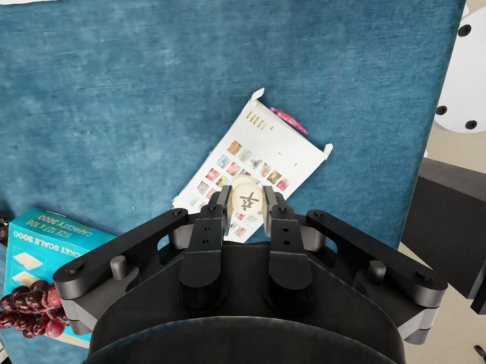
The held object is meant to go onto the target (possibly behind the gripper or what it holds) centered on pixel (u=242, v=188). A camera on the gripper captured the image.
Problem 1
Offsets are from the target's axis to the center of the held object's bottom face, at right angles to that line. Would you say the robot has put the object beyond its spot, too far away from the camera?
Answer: No
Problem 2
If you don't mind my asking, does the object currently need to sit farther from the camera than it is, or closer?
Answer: farther
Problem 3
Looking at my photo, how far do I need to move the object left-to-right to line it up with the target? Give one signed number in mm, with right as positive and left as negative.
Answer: -4.5 mm
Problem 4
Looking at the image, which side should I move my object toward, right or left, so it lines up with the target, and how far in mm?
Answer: Left, 4.5 mm
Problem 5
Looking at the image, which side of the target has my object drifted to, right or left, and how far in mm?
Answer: Right, 4.5 mm
